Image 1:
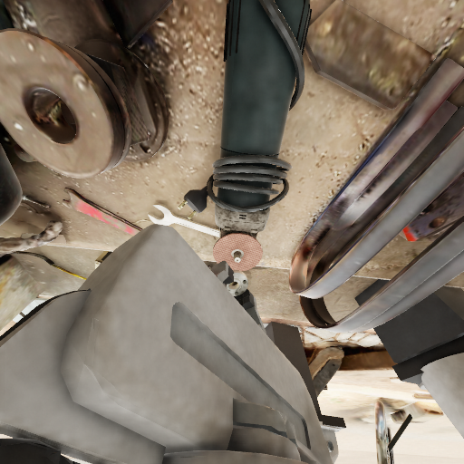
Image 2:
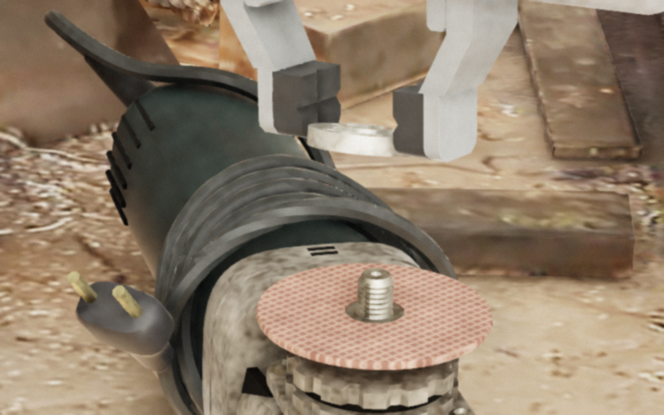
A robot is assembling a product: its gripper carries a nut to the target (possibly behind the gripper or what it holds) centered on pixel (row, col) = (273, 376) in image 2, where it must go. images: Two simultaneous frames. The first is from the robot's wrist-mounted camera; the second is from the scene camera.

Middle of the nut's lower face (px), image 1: x=233, y=281
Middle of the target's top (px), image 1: x=237, y=260
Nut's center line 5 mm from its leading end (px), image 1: x=233, y=284
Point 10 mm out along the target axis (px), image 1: x=237, y=265
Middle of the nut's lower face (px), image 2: x=363, y=149
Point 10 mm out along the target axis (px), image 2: x=377, y=239
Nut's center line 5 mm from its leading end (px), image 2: x=365, y=130
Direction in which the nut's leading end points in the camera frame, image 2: [-0.09, 0.99, 0.13]
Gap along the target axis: 0.035 m
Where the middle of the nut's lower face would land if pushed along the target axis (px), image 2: x=358, y=272
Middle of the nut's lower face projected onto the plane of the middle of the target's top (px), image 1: x=234, y=258

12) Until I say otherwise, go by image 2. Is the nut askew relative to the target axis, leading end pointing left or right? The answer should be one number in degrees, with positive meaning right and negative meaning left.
-3.1

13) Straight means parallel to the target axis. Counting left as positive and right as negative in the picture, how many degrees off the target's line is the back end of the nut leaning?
-3.1°

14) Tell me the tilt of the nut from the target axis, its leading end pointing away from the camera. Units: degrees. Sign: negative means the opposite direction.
-15.2

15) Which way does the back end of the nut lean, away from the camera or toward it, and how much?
Away from the camera, 15.2 degrees.

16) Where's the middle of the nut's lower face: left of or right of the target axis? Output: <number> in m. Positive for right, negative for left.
-0.005
